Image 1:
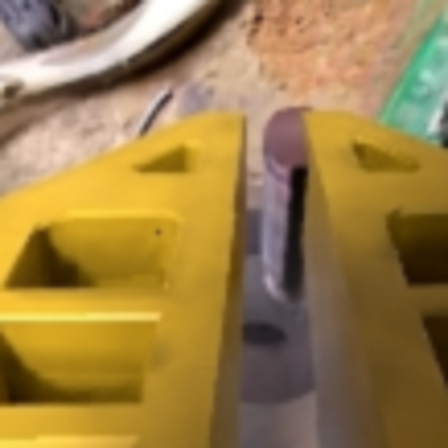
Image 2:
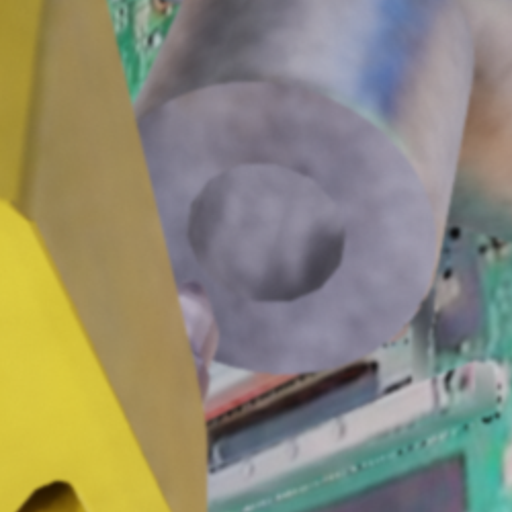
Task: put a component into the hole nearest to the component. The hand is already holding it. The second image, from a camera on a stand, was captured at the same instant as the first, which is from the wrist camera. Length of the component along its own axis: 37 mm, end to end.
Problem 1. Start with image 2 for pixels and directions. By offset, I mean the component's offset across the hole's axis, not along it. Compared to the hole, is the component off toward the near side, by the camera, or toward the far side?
Toward the far side, 2.2 mm.
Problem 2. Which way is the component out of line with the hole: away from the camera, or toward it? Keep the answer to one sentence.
It is out of line away from the camera.
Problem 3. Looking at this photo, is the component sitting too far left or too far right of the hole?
It's sitting too far left.
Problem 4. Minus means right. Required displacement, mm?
-3.7 mm
